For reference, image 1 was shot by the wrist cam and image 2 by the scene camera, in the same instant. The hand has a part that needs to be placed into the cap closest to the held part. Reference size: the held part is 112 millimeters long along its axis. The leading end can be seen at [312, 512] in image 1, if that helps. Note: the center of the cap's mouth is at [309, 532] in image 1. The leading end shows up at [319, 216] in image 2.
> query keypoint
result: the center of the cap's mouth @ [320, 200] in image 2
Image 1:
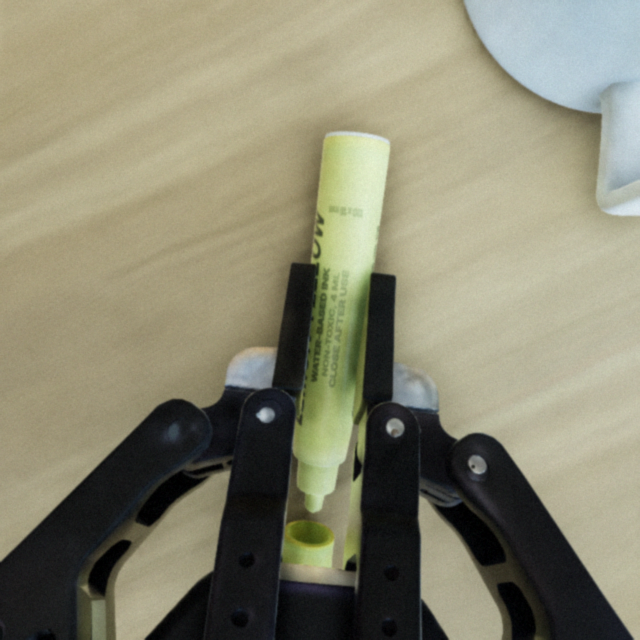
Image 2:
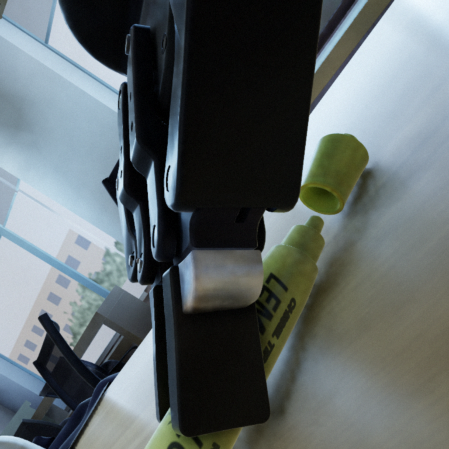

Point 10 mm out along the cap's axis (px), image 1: [313, 501]
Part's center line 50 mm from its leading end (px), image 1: [331, 356]
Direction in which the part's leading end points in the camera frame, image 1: [-0.11, 0.98, 0.16]
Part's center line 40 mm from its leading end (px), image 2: [261, 318]
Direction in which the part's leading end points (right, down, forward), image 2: [0.51, -0.73, 0.46]
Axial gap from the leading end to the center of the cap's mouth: 5 mm
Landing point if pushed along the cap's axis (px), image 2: [325, 203]
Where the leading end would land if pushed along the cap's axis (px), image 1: [310, 529]

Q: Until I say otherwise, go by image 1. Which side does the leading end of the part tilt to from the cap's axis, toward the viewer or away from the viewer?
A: Away

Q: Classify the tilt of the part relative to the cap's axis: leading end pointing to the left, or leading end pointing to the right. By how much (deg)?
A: Right, 1°

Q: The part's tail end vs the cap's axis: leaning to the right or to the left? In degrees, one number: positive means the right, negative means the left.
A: -1

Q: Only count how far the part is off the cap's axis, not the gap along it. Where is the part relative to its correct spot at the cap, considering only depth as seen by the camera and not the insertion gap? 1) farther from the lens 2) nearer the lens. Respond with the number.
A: 1

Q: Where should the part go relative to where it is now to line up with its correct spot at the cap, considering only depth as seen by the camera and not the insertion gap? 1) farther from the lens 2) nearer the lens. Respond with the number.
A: 2

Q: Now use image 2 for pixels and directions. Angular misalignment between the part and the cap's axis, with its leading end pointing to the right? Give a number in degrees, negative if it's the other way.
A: 4
